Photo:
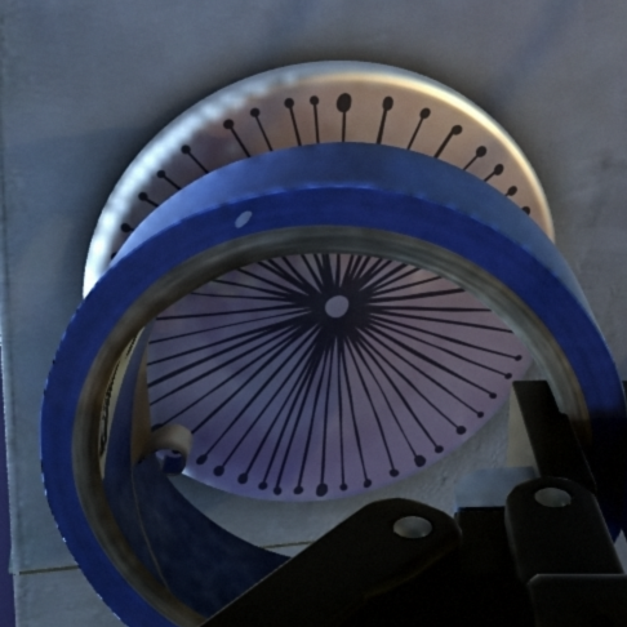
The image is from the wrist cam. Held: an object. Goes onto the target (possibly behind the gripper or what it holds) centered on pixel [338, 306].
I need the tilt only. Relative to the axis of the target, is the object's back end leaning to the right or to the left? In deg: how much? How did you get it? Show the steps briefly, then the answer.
Leading end at (344, 394)
20 mm back along its center line: (339, 456)
If it were straight, that would be at (371, 458)
The difference has a component of 28.6 px to the left
At about 6.18 px/mm, that's 28.6 / 6.18 = 4.6 mm
Its back end leans asin(4.6 / 20) = 13° that way, so its leading end points to the right
Answer: 13° left

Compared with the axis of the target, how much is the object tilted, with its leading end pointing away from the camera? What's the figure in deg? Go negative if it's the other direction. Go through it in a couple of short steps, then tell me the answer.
Leading end at (344, 394)
20 mm back along its center line: (339, 456)
If it were straight, that would be at (371, 458)
The difference has a component of 12.8 px nearer to the camera
At about 4.91 px/mm, that's 12.8 / 4.91 = 2.6 mm
Its back end leans asin(2.6 / 20) = 7° that way, so its leading end points further from the camera
Answer: 7

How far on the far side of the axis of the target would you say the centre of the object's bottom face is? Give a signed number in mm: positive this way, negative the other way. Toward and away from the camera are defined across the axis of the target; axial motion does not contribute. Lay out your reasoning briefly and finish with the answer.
Leading end at (344, 394), target at (338, 306)
Gap along the axis ≈ 34.9 mm
Pushed straight on, it lands at (309, 308)
Its miss has a component of 9.4 px nearer to the camera
Scale that way ≈ 4.04 px/mm
Offset = 9.4 / 4.04 = 2.3 mm
Answer: -2.3

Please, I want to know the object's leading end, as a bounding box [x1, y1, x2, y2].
[85, 143, 600, 600]

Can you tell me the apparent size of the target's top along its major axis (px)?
484

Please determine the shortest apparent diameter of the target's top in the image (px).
419

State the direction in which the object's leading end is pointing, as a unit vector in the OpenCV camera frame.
[-0.02, -0.34, 0.94]

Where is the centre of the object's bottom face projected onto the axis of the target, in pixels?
(378, 390)

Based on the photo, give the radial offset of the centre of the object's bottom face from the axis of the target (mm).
6.3
